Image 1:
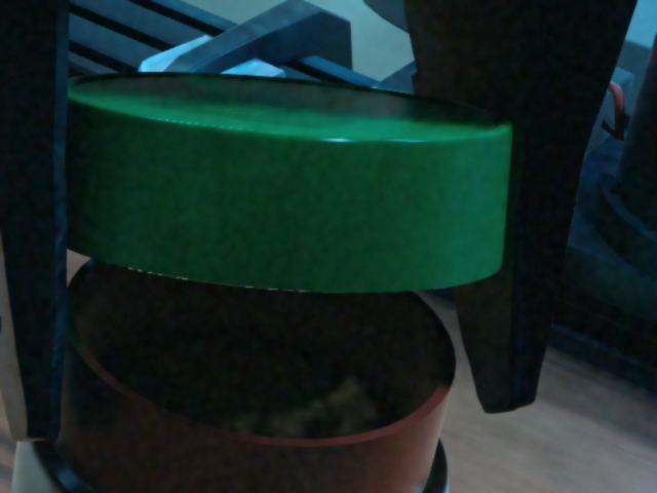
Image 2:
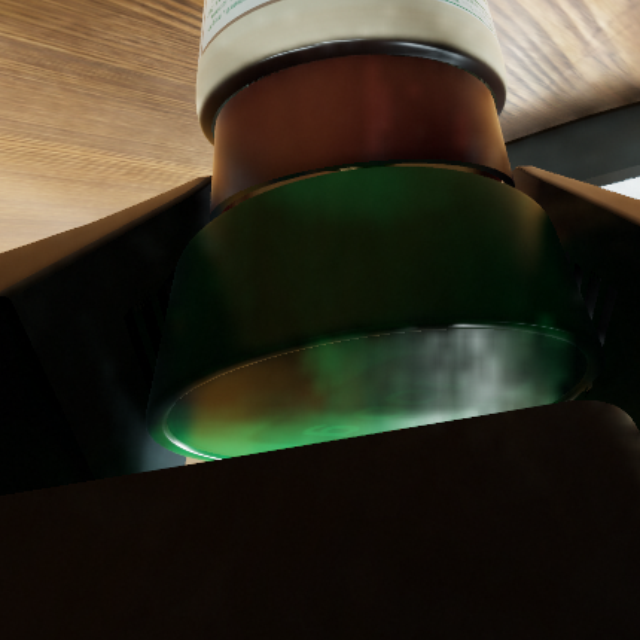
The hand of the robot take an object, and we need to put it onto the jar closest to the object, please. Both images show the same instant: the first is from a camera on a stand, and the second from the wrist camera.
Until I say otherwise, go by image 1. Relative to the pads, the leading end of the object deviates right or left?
Left
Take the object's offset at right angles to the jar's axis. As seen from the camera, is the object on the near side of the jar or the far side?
far
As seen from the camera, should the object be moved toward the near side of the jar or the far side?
near
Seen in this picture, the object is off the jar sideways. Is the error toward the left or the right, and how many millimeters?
Toward the left, 0.9 mm
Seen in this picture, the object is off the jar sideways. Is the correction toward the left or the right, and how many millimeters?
Toward the right, 0.9 mm
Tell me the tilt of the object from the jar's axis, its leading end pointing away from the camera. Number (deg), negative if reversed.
-18
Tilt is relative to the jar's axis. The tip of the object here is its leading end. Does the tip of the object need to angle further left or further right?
Further left
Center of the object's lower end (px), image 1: (272, 240)
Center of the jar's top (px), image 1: (262, 326)
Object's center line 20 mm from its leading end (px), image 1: (283, 105)
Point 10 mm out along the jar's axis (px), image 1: (273, 269)
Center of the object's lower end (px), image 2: (373, 284)
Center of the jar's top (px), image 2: (367, 214)
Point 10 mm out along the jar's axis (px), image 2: (372, 266)
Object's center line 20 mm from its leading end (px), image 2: (386, 411)
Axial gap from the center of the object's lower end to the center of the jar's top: 1.34 cm
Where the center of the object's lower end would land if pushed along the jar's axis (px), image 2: (366, 211)
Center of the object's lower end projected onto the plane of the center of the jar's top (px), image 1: (257, 317)
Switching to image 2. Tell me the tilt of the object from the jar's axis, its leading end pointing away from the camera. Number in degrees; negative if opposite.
19
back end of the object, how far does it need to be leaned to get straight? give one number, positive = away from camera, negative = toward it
+19°
